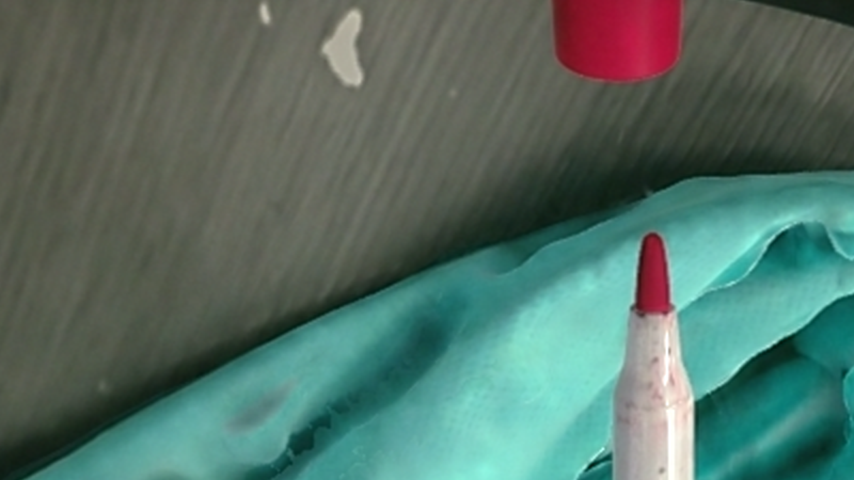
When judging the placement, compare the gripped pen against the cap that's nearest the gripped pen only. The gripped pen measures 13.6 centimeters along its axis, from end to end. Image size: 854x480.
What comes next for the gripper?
Tilt the gripped pen's tail end 15° to the far side, pivoting on its leading end. Move the gripped pen 3.3 mm left and 4.3 mm to the far side. Then guide it straight in.
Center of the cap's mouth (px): (617, 54)
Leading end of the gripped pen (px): (652, 232)
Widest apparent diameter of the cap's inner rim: 105 px
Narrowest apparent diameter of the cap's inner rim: 46 px
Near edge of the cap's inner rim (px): (616, 78)
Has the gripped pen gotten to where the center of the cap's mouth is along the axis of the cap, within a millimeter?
No
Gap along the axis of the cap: 14.5 mm
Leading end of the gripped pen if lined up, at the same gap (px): (617, 208)
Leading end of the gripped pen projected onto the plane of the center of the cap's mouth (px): (655, 77)
